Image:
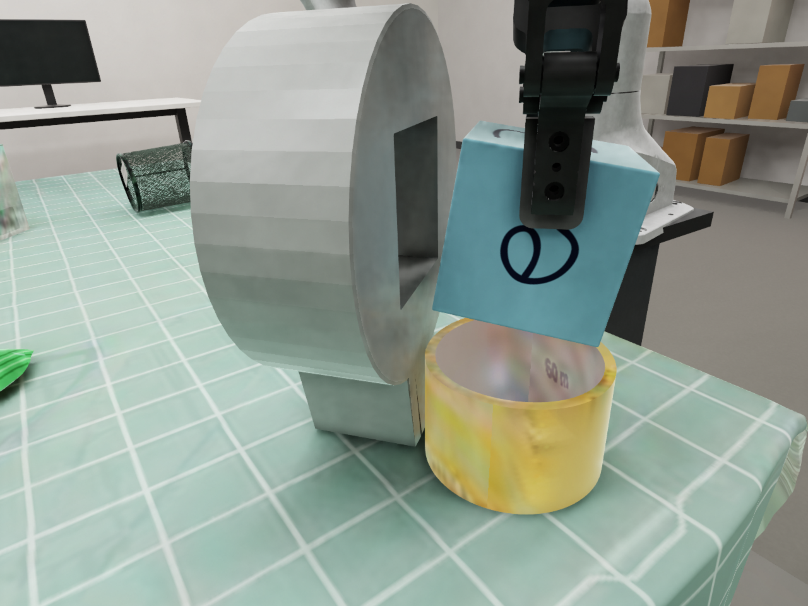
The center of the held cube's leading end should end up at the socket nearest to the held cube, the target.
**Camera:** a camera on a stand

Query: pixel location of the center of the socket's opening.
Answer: (419, 207)

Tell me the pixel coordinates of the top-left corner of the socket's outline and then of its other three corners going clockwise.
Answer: (393, 133), (437, 115), (438, 258), (400, 310)

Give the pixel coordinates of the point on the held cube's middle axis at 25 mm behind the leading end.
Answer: (512, 221)

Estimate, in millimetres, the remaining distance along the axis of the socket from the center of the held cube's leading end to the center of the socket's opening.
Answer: 16.7 mm

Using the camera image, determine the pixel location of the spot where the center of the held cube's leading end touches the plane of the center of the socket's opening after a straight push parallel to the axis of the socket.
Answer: (420, 208)

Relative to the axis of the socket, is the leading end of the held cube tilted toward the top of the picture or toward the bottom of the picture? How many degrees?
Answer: 8° up

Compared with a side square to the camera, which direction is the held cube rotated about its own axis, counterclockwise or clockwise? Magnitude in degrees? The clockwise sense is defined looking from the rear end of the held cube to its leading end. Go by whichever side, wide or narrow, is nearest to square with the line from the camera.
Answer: 15° counterclockwise

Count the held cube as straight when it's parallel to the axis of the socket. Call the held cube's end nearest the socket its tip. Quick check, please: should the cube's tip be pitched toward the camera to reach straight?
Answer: No

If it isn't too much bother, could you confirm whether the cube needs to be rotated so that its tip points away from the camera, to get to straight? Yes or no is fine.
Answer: Yes
